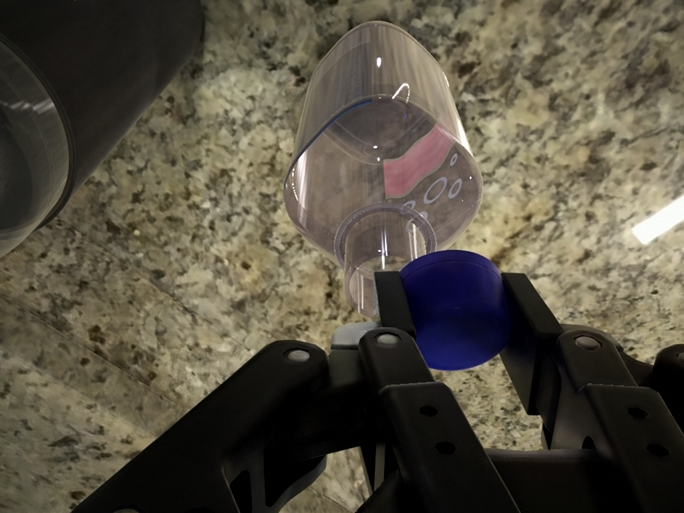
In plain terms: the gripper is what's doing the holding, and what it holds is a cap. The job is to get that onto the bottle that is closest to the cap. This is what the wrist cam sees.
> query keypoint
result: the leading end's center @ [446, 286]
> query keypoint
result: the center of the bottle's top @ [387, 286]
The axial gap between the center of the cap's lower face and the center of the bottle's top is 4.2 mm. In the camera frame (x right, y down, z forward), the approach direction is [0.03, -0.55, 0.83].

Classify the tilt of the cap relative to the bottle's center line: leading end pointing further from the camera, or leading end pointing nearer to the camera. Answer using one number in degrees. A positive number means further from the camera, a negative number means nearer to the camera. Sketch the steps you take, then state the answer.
Leading end at [446, 286]
10 mm back along its center line: [450, 314]
If it were straight, that would be at [450, 308]
The difference has a component of 6.4 px further from the camera
At about 2.91 px/mm, that's 6.4 / 2.91 = 2.2 mm
Its tail end leans asin(2.2 / 10) = 13° that way, so its leading end points nearer to the camera
=> -13
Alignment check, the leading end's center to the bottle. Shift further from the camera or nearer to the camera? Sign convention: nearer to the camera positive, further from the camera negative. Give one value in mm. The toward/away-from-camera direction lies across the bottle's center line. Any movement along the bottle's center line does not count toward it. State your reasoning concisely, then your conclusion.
Leading end at [446, 286], bottle at [387, 286]
Gap along the axis ≈ 4.2 mm
Pushed straight on, it lands at [444, 277]
Its miss has a component of 2.8 px nearer to the camera
Scale that way ≈ 2.81 px/mm
Offset = 2.8 / 2.81 = 1.0 mm
=> -1.0
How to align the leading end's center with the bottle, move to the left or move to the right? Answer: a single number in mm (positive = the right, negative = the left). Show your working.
Leading end at [446, 286], bottle at [387, 286]
Gap along the axis ≈ 4.2 mm
Pushed straight on, it lands at [444, 277]
Its miss has a component of 58.5 px to the right
Scale that way ≈ 3.51 px/mm
Offset = 58.5 / 3.51 = 16.7 mm
=> -16.7
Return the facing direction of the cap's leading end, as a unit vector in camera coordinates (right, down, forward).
[0.00, -0.72, 0.69]
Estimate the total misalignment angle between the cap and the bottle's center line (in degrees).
13°
